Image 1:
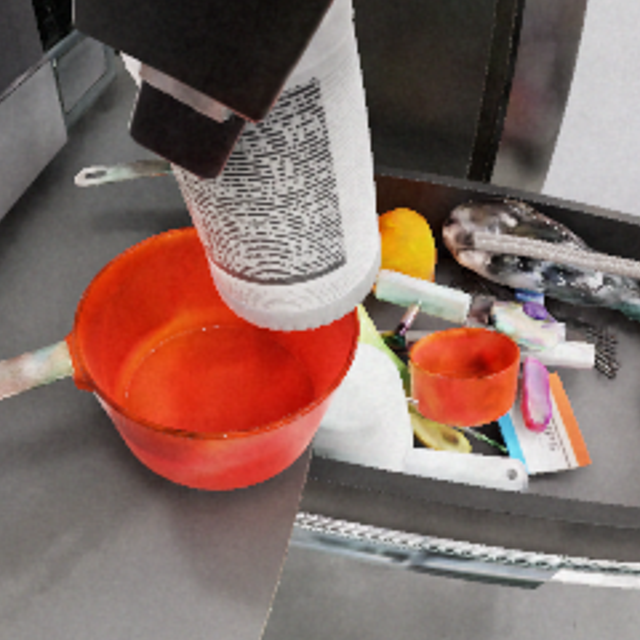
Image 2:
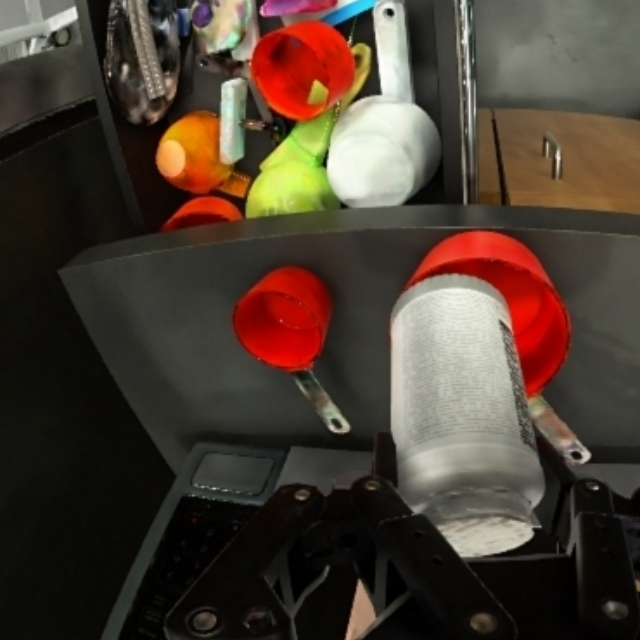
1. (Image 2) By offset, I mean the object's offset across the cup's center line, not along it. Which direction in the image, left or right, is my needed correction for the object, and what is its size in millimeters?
Right, 15.2 mm
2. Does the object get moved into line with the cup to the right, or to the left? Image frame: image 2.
right
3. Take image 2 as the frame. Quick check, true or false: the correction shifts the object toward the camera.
False
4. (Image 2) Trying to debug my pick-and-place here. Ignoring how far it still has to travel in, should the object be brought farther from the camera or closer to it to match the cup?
Farther
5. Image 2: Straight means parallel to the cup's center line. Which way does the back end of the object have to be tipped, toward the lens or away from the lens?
Toward the lens
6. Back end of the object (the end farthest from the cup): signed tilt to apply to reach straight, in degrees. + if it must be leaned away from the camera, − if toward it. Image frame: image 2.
-10°
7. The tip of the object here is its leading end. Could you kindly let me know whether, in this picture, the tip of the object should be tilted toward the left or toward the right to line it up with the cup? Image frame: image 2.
The tip should be tilted toward the right.
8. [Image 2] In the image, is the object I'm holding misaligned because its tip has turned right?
No
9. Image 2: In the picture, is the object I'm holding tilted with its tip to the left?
Yes
